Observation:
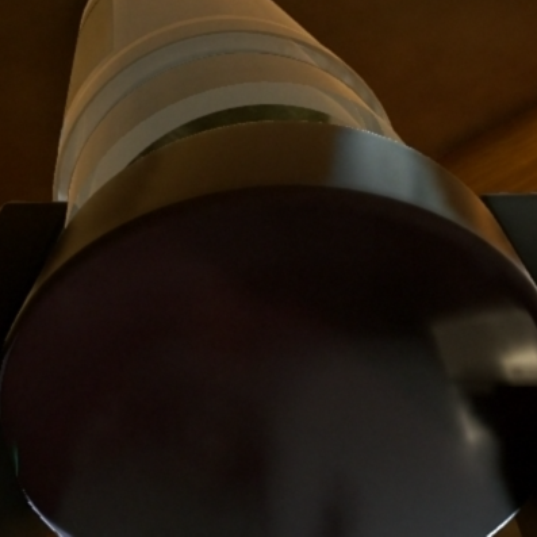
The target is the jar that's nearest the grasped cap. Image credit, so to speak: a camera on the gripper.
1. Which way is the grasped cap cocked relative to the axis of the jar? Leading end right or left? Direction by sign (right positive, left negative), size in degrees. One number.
12

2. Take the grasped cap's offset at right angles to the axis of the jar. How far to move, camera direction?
3 mm toward the camera.

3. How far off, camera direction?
3 mm too far from the camera.
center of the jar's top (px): (260, 262)
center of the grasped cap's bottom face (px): (285, 342)
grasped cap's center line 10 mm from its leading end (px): (287, 425)
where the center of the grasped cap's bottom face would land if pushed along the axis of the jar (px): (263, 283)
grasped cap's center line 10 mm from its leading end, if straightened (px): (315, 422)
